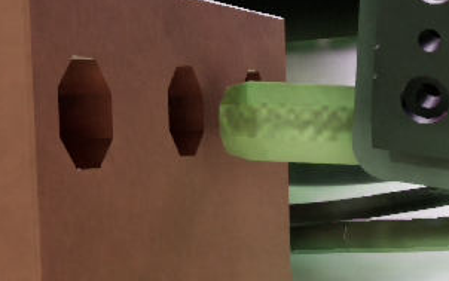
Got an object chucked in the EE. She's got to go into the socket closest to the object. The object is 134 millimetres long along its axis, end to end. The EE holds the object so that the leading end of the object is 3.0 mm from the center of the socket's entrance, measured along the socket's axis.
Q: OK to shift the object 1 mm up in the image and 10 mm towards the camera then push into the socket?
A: Not yet. Tilt the object's tail end 2.3° up in the image, pivoting on its leading end. Then make that move, and push it straight in.

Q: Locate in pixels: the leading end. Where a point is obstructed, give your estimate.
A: (231, 120)

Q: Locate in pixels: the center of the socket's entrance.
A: (186, 110)

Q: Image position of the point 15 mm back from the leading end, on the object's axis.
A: (326, 123)

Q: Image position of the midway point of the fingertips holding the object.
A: (446, 109)

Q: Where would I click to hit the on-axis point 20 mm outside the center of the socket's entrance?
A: (322, 109)

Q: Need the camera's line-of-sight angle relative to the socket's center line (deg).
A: 67.4°

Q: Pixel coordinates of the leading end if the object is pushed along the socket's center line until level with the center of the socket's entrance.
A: (212, 120)

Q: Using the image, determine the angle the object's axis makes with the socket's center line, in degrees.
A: 2.5°
